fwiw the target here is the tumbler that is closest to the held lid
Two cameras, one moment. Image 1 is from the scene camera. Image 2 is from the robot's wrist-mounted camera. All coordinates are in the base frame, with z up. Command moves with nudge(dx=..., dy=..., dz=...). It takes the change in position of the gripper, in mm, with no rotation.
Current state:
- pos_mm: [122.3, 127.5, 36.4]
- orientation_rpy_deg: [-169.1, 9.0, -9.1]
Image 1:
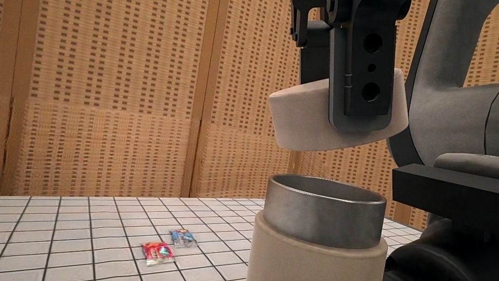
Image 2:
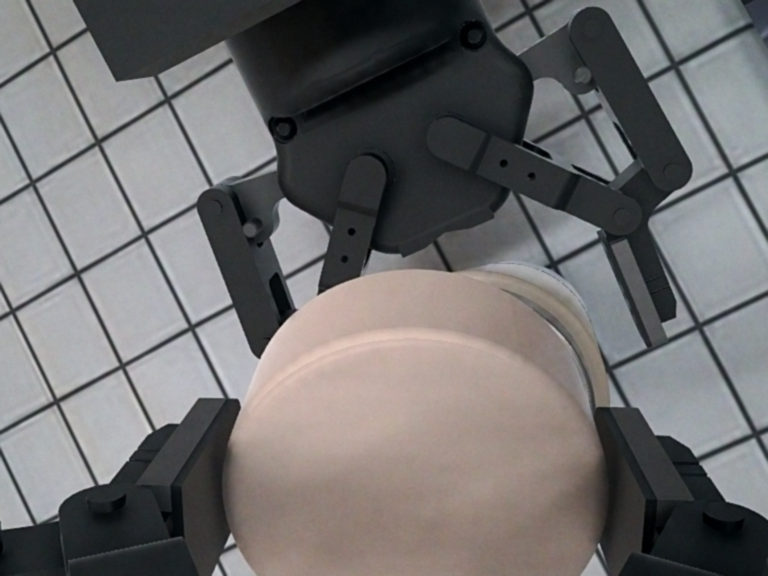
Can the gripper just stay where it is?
nudge(dx=0.0, dy=0.0, dz=0.0)
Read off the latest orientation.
[-169.1, 9.0, -9.1]
